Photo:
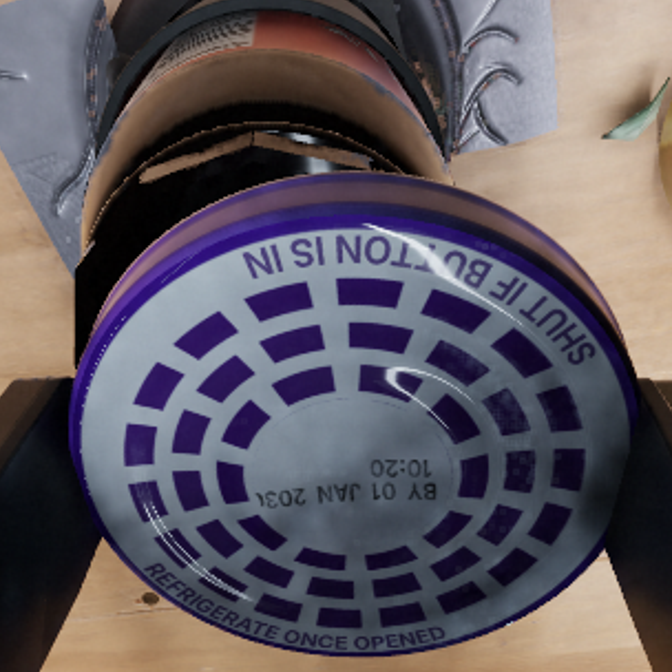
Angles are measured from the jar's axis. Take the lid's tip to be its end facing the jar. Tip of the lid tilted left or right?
Right
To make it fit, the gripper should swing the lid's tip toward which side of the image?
Left
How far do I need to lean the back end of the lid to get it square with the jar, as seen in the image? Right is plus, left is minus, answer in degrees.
5°
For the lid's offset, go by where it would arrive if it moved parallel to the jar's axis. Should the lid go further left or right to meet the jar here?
left
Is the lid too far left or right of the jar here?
right
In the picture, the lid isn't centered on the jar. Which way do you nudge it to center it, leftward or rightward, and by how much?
Leftward, 10.1 mm
